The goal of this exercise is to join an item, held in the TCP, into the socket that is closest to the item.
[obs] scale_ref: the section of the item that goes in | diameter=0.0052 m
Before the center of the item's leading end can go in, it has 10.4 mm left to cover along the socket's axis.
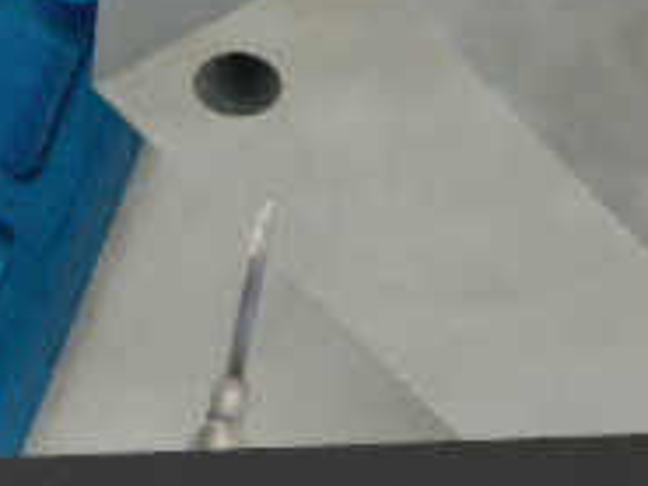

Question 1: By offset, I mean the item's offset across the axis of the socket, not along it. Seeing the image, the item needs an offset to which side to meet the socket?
The left

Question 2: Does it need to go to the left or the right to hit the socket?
left

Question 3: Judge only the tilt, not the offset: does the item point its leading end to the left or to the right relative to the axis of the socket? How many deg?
Right, 6.5 deg

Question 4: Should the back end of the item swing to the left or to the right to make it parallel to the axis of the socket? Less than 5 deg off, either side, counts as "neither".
Right

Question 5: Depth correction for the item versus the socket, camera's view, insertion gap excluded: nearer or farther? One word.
nearer

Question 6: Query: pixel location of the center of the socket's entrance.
[237, 85]

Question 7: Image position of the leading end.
[268, 204]

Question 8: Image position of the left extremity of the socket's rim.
[193, 83]

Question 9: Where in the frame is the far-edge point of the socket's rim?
[236, 117]

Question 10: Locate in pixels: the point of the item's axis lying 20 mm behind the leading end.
[232, 384]

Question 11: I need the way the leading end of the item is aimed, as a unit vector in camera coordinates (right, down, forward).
[0.14, -0.67, 0.73]

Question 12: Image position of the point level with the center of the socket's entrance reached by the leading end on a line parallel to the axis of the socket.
[271, 115]
